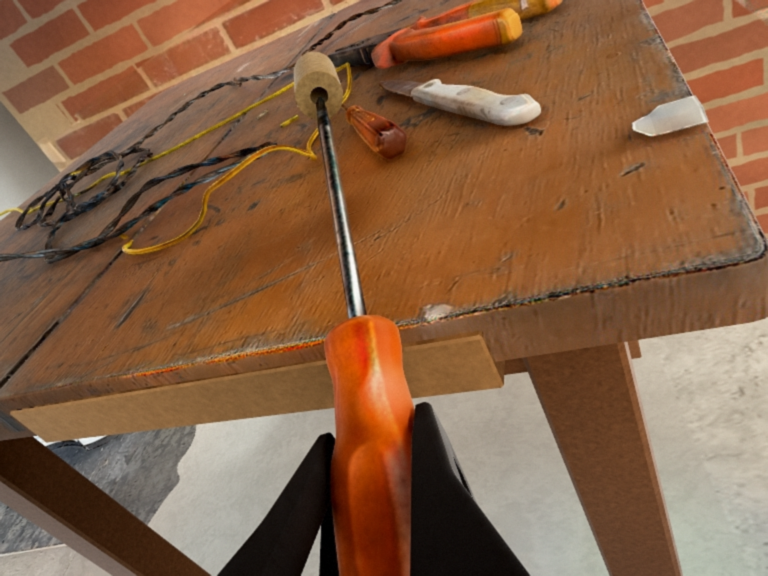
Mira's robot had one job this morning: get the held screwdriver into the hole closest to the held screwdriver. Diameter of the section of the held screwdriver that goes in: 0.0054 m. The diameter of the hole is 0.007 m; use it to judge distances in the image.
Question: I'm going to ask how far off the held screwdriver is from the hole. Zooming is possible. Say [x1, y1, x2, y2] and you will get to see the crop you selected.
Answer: [270, 60, 370, 160]
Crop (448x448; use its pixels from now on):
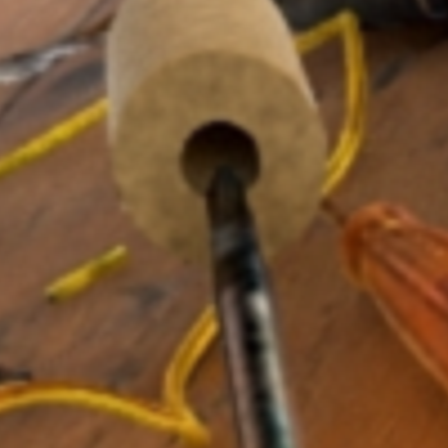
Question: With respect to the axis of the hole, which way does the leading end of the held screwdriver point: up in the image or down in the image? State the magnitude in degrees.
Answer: 22° up
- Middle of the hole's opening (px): [220, 162]
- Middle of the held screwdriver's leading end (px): [223, 168]
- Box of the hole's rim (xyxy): [180, 120, 261, 202]
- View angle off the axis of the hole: 14°
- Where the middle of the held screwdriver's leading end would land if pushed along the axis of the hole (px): [222, 164]
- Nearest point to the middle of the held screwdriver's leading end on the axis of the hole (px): [221, 166]
